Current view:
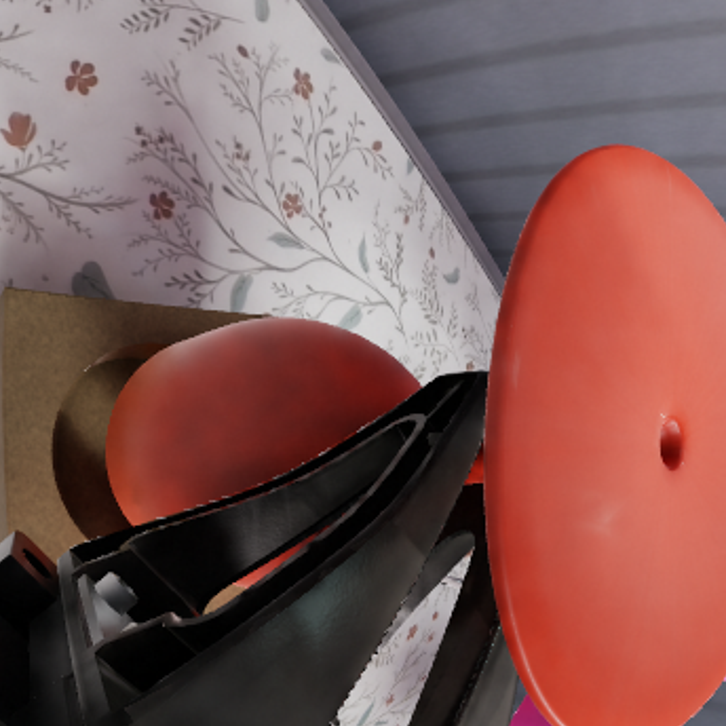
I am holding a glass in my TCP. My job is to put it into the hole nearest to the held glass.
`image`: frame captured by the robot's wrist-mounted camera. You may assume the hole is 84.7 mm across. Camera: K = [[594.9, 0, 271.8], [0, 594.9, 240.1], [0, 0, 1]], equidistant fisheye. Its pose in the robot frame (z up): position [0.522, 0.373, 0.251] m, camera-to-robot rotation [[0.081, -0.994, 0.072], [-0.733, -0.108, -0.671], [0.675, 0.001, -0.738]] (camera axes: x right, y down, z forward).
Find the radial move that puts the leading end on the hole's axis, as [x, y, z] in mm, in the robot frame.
[0.5, 15.5, -2.1]
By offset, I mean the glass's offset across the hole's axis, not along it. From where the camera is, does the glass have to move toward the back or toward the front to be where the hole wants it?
front
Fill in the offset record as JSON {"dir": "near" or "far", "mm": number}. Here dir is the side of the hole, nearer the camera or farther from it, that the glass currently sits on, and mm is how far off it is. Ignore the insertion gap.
{"dir": "far", "mm": 15}
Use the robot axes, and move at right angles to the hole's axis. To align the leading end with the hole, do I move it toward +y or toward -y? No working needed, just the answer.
+y
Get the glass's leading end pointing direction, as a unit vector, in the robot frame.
[-0.27, -0.31, -0.91]
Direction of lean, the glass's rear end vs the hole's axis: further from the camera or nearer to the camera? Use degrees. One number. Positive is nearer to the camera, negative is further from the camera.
+13
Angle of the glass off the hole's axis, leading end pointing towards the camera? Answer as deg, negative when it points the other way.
-13
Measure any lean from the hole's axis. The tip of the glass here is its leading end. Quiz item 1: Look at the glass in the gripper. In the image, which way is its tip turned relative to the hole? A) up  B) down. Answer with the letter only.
A
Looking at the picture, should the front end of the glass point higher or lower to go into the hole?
lower
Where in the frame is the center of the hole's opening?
x=168, y=456
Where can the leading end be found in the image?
x=222, y=451
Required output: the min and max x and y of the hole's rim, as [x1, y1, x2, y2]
[51, 343, 267, 574]
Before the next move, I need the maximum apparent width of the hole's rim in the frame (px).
235
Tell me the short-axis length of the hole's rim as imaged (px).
211
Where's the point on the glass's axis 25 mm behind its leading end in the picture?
x=248, y=453
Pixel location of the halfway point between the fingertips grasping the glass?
x=505, y=418
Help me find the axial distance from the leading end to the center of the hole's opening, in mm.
11
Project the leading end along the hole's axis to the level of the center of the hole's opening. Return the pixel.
x=207, y=454
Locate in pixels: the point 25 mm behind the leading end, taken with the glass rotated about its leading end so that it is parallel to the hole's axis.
x=261, y=440
